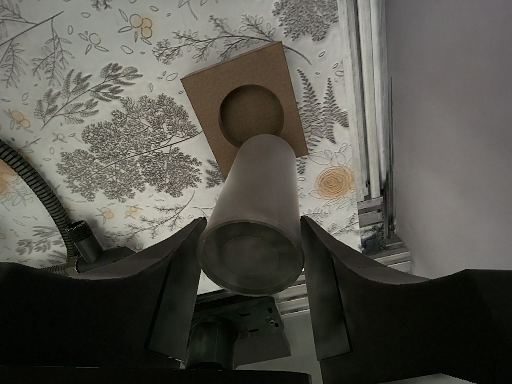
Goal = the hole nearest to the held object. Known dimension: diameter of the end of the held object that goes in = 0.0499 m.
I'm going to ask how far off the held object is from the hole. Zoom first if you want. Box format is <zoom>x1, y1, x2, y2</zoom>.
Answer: <zoom>90, 30, 400, 340</zoom>
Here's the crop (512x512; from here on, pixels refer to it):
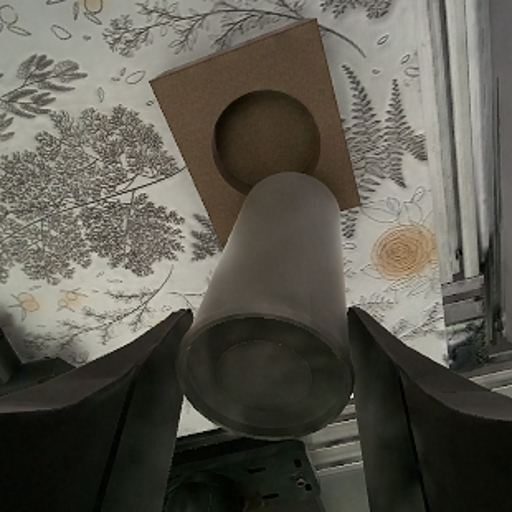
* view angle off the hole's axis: 15 deg
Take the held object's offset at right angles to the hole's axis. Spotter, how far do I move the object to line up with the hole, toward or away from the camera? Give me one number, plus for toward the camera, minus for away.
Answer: +35.1 mm
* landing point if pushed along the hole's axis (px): [290, 212]
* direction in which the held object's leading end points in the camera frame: [0.10, -0.51, 0.85]
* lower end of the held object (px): [290, 218]
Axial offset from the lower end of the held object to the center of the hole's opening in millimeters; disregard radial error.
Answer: Unclear at this size: probably 0 to 13 mm. A closer look would help.
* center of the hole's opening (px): [266, 148]
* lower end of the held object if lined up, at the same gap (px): [266, 152]
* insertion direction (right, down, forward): [-0.03, -0.51, 0.86]
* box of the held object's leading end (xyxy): [243, 171, 339, 260]
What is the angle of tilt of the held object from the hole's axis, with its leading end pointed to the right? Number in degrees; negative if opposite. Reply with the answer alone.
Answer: 8
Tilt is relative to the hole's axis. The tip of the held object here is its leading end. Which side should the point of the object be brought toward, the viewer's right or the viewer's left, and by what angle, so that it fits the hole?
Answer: The viewer's left, 8°
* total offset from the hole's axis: 36.0 mm
